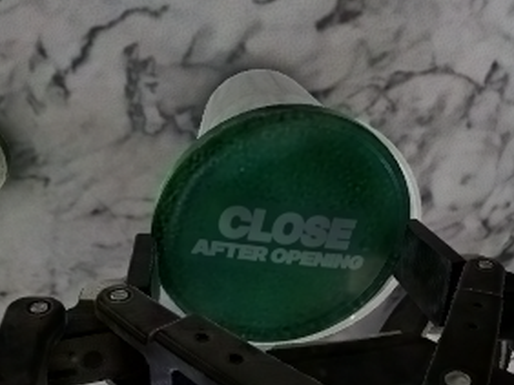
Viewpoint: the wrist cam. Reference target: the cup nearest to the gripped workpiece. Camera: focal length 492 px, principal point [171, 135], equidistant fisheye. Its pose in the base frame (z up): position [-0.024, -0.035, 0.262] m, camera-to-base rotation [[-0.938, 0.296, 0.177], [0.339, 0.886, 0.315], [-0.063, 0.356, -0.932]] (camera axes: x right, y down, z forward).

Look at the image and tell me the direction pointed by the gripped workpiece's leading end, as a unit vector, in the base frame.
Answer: [0.06, 0.02, -1.00]

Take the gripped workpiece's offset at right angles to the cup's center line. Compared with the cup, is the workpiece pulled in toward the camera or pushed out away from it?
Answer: Pulled in

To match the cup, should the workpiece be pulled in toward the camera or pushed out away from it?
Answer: Pushed out

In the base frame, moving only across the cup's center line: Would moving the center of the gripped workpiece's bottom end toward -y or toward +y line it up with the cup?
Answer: +y

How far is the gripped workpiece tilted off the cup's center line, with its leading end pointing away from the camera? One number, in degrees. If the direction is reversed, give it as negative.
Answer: +1.0

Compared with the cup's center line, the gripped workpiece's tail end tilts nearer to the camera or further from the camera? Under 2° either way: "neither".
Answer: neither

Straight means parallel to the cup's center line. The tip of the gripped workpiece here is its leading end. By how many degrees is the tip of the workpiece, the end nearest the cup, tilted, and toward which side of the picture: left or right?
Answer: 3.6° to the left

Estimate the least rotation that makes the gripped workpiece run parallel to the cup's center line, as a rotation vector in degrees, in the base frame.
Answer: [-1, 4, 0]
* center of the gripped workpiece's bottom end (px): [282, 231]
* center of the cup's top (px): [291, 246]
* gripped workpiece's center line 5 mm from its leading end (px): [285, 239]
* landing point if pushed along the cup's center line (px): [281, 226]
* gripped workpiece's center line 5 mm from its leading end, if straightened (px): [284, 239]
